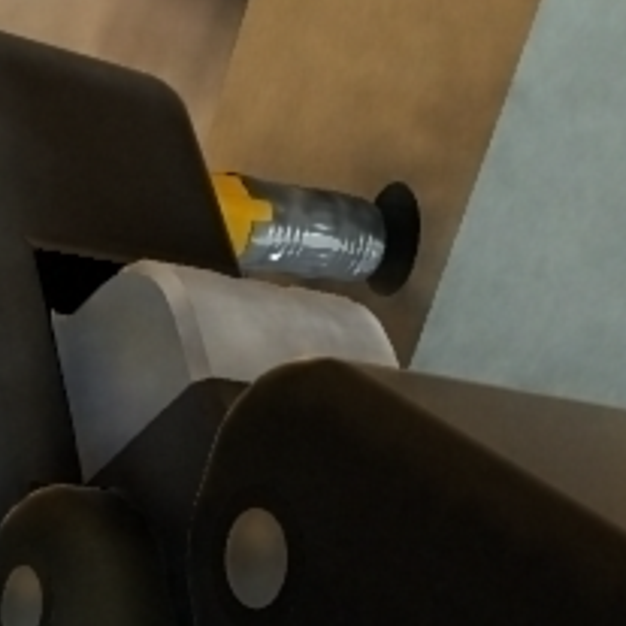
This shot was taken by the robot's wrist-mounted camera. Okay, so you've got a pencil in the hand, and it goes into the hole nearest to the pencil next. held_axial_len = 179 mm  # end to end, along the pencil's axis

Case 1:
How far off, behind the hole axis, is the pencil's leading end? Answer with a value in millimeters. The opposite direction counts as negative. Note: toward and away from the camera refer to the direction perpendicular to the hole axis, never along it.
-0.5
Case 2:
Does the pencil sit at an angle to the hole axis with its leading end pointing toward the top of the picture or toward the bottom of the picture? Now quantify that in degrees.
Up, 1 degree
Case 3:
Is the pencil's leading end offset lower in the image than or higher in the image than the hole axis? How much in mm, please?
Lower, 0.6 mm
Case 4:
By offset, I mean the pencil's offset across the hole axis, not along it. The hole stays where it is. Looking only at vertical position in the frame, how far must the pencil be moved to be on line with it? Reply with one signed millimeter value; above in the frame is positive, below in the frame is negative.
+0.6 mm
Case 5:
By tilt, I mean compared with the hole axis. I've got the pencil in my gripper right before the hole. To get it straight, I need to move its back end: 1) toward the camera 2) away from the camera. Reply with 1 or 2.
2
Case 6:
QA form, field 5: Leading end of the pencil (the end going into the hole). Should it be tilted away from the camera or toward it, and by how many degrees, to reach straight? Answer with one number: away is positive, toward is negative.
-19°
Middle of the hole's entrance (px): [390, 238]
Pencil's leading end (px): [356, 239]
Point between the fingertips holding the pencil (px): [20, 122]
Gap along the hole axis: 3.5 mm
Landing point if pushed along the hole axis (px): [391, 245]
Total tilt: 19 degrees
